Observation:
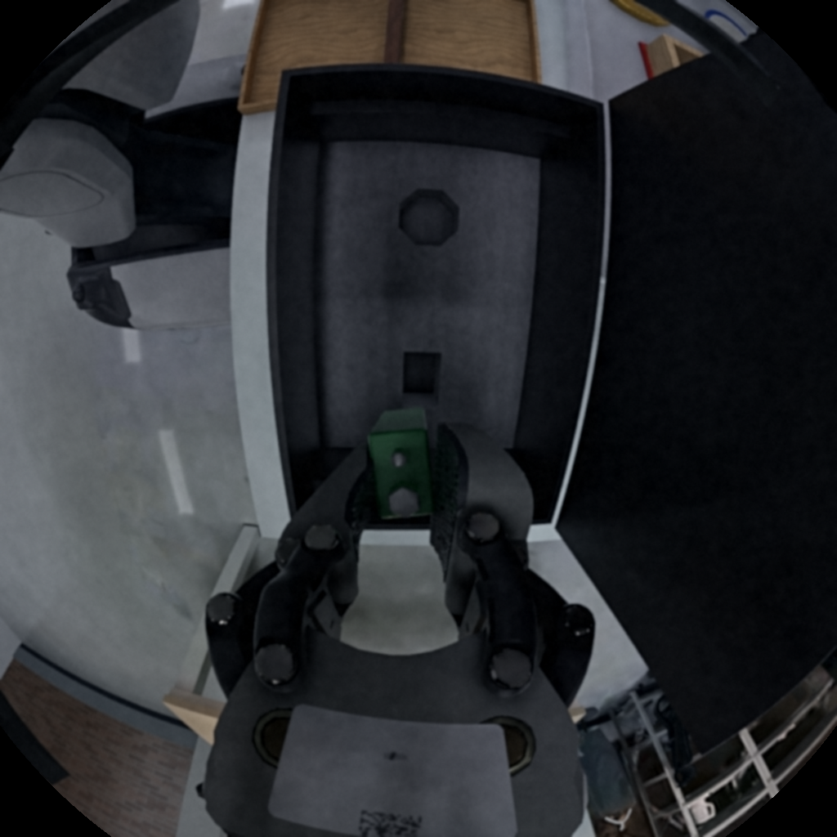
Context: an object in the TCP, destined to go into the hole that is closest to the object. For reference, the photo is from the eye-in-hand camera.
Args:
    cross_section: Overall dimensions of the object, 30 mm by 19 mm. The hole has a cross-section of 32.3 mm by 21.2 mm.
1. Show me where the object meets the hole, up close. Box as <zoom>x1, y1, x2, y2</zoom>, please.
<zoom>230, 290, 520, 580</zoom>
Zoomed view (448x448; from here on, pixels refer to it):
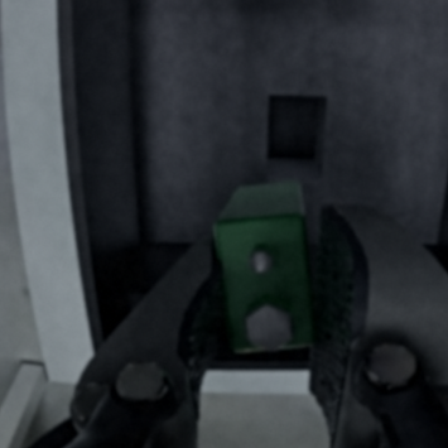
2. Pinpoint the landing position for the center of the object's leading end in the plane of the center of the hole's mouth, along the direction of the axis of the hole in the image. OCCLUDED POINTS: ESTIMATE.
(268, 179)
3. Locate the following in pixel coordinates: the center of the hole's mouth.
(296, 138)
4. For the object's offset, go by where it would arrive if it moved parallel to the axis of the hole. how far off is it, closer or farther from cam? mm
farther, 14.1 mm
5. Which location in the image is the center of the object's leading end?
(272, 233)
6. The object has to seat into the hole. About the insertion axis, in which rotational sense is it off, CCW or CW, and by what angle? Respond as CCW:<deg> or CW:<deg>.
CCW:8
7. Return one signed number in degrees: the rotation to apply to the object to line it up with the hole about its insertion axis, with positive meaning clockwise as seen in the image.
8
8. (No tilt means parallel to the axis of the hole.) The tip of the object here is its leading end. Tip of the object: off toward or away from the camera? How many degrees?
Away, 14°
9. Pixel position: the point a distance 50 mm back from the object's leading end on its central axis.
(266, 286)
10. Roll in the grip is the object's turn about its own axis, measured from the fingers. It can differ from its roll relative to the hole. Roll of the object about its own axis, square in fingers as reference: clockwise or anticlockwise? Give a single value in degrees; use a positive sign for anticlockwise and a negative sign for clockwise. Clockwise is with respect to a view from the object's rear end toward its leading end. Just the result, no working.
7
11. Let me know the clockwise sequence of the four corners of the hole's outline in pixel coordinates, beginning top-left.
(268, 94), (327, 95), (322, 180), (265, 179)
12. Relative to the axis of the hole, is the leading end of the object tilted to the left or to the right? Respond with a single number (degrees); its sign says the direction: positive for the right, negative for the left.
1
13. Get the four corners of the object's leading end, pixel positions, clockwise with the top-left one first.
(235, 186), (299, 180), (309, 278), (247, 284)
